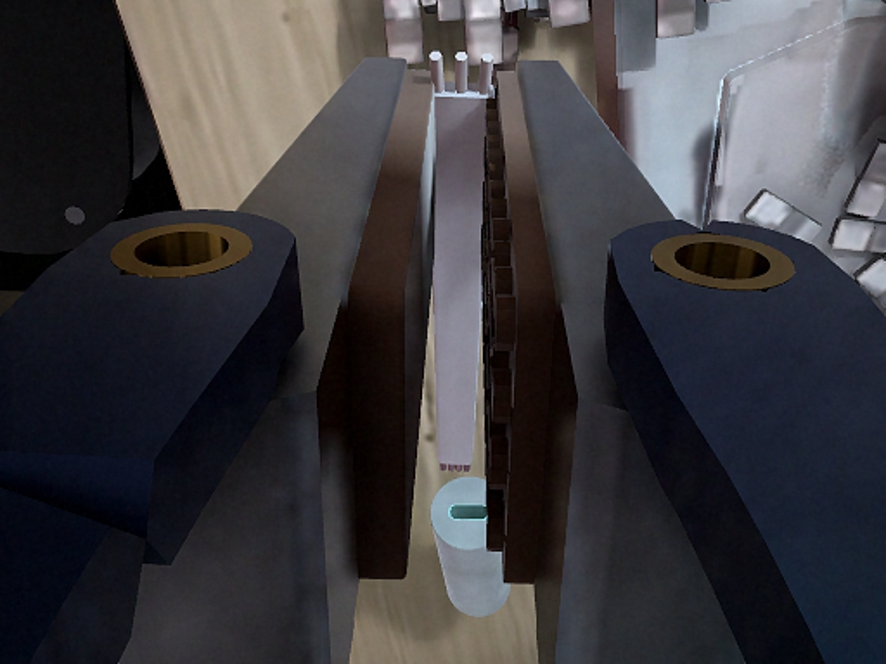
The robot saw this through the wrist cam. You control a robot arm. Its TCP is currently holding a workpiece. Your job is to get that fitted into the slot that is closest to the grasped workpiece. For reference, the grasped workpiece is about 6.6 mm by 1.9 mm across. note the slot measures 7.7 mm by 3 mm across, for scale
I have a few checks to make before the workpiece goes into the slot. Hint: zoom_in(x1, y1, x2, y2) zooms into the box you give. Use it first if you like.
zoom_in(380, 370, 560, 550)
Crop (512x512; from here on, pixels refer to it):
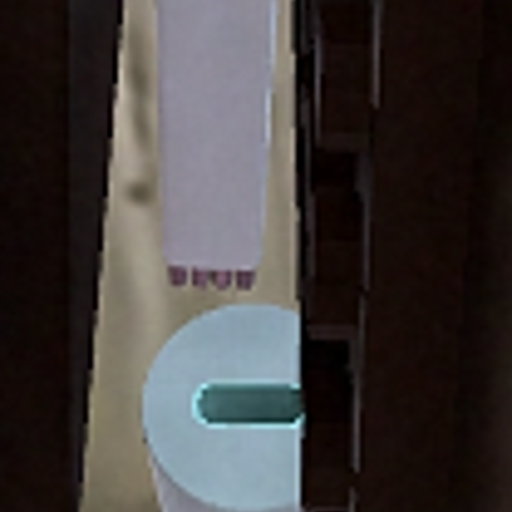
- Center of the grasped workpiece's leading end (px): (211, 280)
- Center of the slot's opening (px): (250, 404)
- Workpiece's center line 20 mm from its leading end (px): (213, 168)
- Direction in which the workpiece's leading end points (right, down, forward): [0.01, 0.47, 0.88]
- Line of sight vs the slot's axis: 20 degrees
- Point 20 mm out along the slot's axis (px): (236, 299)
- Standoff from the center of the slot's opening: 18 mm
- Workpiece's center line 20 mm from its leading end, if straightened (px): (192, 153)
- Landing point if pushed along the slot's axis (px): (226, 375)
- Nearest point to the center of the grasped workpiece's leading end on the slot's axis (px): (237, 310)

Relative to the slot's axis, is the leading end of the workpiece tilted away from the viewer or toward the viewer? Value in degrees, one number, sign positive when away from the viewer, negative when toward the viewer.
3

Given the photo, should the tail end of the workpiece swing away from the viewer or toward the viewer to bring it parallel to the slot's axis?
Away

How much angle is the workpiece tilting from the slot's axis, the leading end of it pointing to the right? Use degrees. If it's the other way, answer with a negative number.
-3

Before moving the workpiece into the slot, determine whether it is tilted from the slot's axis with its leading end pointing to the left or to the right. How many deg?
3 degrees left

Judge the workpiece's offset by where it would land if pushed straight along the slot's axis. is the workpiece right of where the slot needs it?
no

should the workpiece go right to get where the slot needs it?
yes

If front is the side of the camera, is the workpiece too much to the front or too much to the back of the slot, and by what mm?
Too much to the back, 2 mm.

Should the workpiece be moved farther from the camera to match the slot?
No
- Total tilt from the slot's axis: 5 degrees
